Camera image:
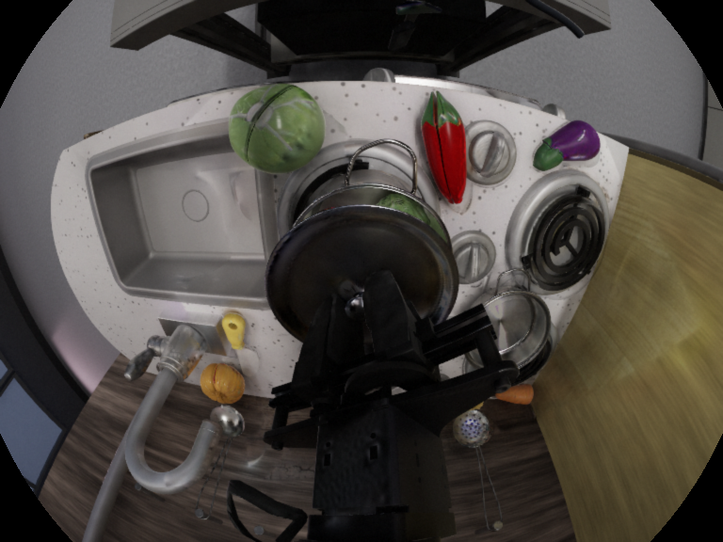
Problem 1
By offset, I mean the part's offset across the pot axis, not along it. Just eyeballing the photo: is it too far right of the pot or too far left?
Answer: It's too far left.

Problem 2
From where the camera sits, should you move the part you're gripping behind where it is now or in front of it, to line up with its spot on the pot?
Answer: In front

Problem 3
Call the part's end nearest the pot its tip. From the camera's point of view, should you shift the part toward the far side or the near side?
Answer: The near side

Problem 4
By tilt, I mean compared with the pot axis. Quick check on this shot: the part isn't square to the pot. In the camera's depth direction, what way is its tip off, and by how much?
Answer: Toward the camera, 4.4°

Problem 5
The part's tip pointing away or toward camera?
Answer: toward
